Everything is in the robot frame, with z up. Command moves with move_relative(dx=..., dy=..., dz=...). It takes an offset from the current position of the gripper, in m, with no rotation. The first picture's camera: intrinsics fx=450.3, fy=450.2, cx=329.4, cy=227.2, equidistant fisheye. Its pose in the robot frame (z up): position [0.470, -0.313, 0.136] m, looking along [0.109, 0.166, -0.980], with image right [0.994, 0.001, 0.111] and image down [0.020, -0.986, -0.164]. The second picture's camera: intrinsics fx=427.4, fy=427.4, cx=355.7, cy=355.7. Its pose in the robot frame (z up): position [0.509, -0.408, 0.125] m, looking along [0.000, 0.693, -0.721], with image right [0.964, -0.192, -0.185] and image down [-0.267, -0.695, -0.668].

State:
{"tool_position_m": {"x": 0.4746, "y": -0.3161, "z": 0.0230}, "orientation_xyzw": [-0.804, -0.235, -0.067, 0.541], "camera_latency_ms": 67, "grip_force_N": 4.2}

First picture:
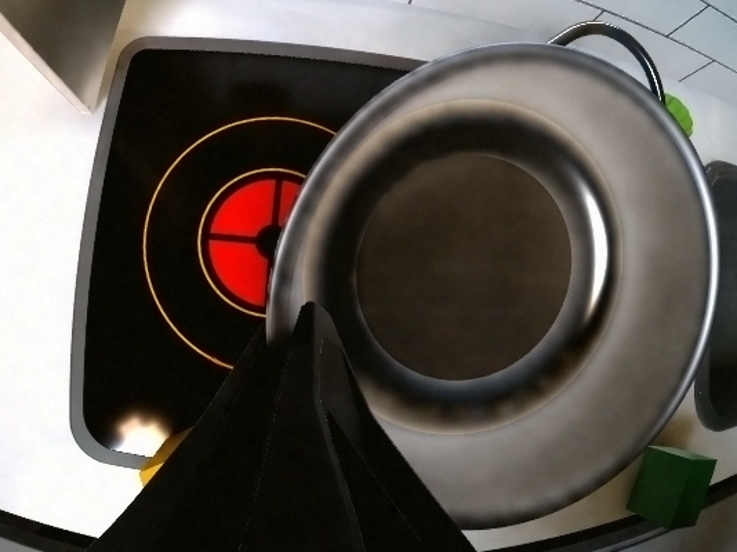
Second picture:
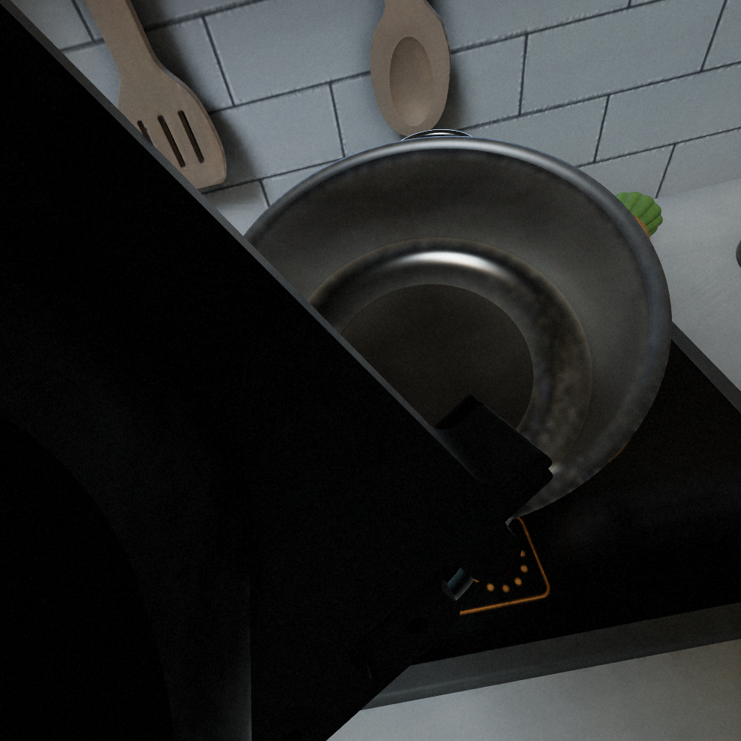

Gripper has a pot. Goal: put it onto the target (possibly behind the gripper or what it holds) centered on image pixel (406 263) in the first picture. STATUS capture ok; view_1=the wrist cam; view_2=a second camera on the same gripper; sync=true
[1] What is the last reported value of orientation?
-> [-0.804, -0.235, -0.067, 0.541]
